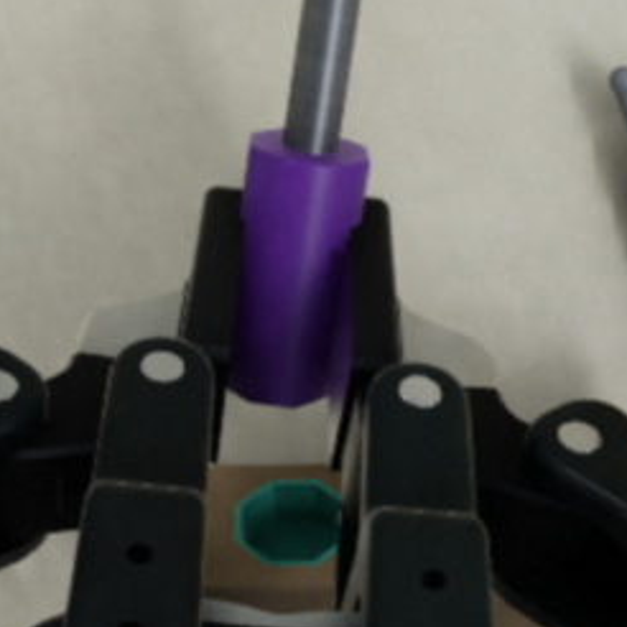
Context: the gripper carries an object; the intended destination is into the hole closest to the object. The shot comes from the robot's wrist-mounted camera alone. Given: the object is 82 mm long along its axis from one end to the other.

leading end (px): [273, 379]
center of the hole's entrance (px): [293, 521]
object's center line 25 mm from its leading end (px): [297, 229]
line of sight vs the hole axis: 41 degrees
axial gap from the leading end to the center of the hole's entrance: 36.7 mm
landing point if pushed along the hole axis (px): [282, 532]
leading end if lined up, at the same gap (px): [285, 368]
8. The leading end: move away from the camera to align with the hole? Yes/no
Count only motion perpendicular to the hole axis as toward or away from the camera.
yes
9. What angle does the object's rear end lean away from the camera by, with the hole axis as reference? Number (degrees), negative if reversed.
14
